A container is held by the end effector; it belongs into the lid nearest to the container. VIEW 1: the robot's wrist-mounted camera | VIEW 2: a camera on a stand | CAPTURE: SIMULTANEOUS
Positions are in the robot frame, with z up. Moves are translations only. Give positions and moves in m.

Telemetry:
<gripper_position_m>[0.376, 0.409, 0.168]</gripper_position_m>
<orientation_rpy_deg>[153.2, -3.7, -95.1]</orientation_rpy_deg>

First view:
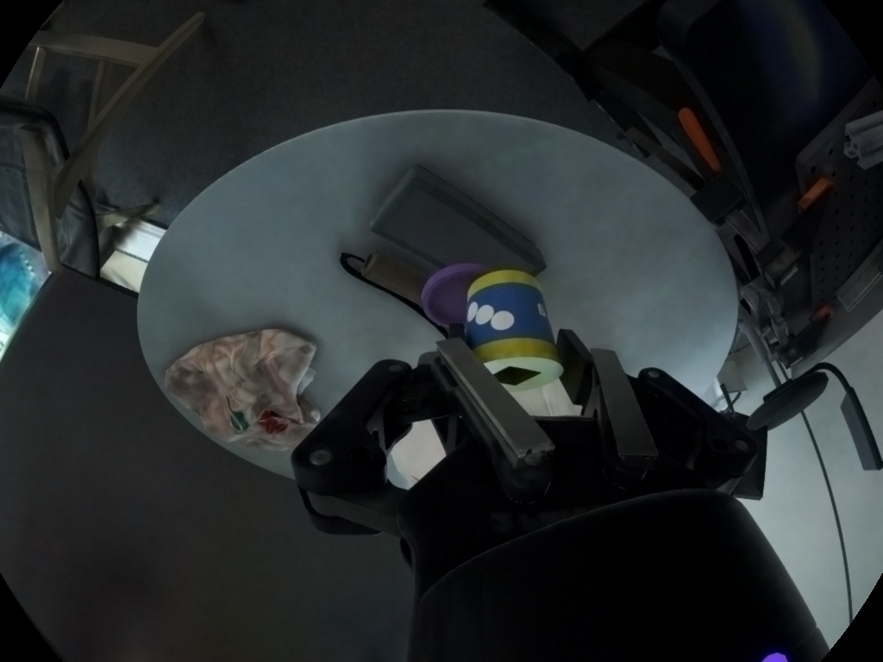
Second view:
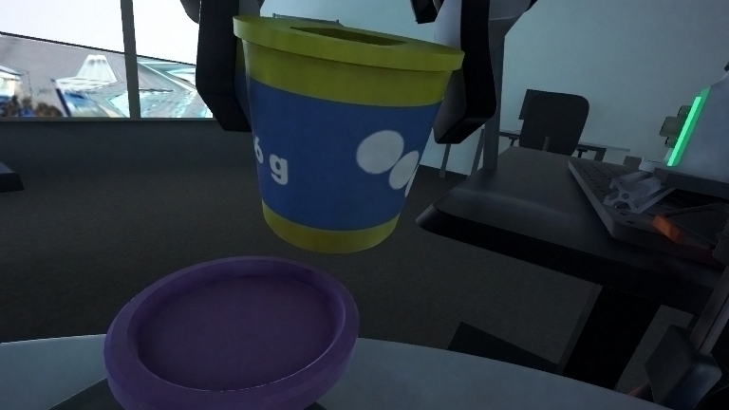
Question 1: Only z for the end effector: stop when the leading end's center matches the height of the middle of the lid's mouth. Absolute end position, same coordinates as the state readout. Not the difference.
[0.376, 0.409, 0.152]
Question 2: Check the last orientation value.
[153.2, -3.7, -95.1]
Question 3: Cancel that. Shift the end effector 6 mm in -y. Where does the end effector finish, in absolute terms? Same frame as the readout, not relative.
[0.376, 0.403, 0.168]
